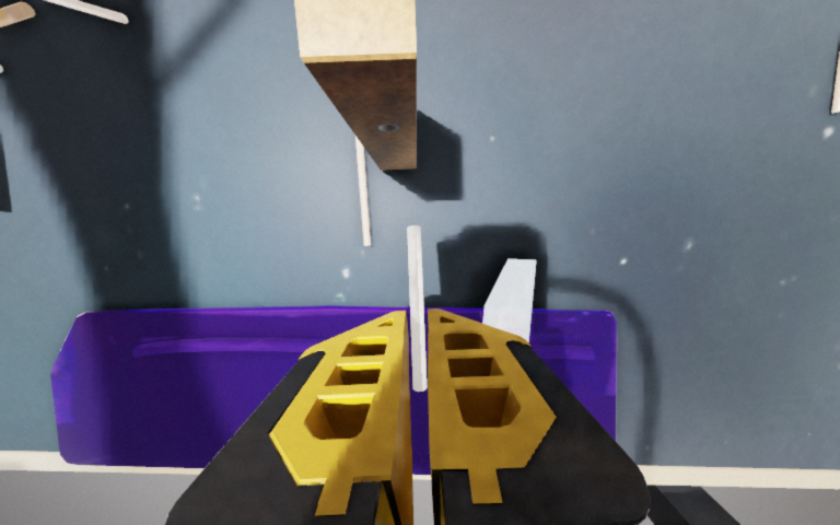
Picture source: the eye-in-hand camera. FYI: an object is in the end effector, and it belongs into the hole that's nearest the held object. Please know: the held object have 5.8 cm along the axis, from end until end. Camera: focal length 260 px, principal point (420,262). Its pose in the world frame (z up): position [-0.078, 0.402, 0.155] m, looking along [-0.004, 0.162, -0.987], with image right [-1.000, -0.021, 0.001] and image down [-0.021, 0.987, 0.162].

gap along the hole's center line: 31 mm
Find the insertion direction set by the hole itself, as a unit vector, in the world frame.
[0.06, -1.00, 0.00]
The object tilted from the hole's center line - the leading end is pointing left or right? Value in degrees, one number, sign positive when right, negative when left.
1
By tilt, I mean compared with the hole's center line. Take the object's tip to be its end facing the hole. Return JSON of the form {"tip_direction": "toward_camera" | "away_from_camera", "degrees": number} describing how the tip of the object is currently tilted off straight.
{"tip_direction": "away_from_camera", "degrees": 13}
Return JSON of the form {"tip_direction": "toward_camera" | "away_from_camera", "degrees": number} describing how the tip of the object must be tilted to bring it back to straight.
{"tip_direction": "toward_camera", "degrees": 13}
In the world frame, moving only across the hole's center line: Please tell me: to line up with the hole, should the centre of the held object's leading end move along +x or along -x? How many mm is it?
+x, 6 mm
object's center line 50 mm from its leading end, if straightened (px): (419,353)
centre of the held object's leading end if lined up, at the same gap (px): (393,228)
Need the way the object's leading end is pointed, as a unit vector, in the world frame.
[0.06, -0.97, -0.23]
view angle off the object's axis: 78 deg
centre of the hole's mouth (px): (388,127)
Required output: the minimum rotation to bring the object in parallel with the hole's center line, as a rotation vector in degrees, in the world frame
[-13, -1, 0]
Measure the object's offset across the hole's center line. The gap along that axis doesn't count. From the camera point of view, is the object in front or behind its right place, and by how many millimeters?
Behind, 8 mm
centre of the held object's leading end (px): (413,226)
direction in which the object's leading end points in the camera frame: [-0.04, -1.00, 0.07]
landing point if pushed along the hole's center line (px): (409,135)
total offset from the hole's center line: 11 mm
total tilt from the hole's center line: 13 deg
